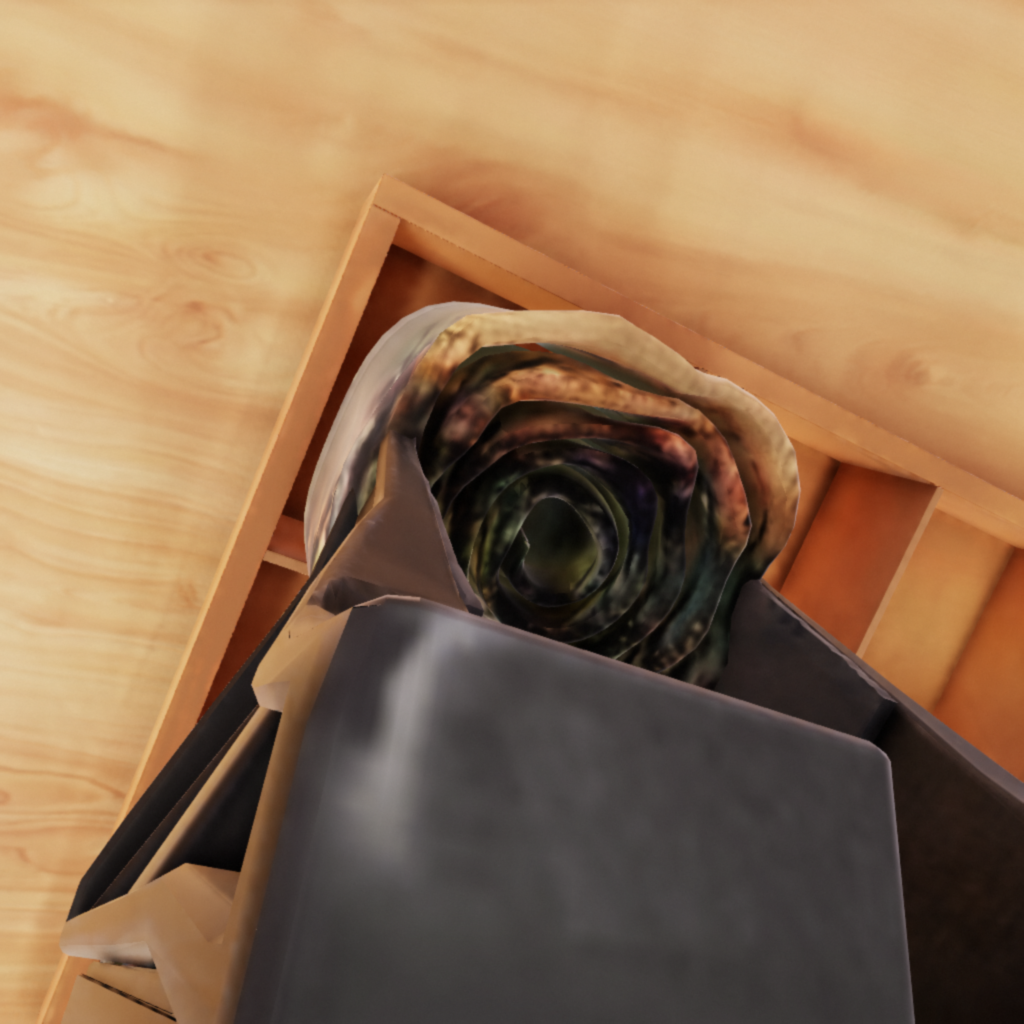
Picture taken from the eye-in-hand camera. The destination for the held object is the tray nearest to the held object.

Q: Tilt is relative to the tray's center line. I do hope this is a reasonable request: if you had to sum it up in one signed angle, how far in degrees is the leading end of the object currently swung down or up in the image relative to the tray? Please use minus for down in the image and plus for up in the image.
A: +4°
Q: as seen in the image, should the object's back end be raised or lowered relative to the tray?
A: it should be raised.
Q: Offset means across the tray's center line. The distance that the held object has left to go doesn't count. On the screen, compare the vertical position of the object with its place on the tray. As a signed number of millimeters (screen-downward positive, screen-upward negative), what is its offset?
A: +7.6 mm
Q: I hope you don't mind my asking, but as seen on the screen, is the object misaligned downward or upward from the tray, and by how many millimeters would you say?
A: Downward, 7.6 mm
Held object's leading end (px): (489, 489)
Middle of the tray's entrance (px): (492, 454)
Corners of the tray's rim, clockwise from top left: (400, 216), (700, 366), (570, 656), (264, 550)
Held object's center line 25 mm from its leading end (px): (517, 518)
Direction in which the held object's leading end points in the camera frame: [-0.26, -0.27, 0.93]
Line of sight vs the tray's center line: 16°
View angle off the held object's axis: 20°
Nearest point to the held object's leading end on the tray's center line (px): (496, 457)
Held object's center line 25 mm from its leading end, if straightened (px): (516, 511)
